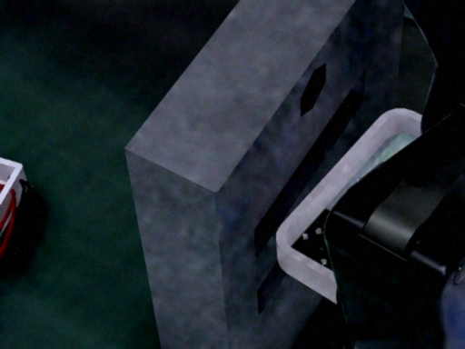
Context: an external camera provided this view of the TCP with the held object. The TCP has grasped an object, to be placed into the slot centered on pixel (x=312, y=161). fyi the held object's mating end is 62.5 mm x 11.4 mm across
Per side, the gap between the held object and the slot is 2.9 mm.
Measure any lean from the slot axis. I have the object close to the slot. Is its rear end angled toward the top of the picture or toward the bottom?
Bottom

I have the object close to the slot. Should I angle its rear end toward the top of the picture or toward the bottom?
Top

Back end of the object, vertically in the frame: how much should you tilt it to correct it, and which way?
4°, up

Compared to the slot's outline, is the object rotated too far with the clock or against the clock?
with

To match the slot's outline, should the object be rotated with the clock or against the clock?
against

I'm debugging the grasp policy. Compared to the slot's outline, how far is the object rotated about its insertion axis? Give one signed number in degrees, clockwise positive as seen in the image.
2°

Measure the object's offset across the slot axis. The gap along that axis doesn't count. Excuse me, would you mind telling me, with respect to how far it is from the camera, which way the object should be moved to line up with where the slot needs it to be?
Farther from the camera

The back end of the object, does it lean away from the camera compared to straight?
No

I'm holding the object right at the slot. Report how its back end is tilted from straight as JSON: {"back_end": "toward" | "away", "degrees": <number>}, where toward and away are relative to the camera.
{"back_end": "toward", "degrees": 7}

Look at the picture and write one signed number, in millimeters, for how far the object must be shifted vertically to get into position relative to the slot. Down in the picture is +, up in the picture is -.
-2.4 mm

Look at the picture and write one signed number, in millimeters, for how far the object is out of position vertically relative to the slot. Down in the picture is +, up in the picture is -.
+2.4 mm

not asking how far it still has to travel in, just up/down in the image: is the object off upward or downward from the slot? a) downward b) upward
a
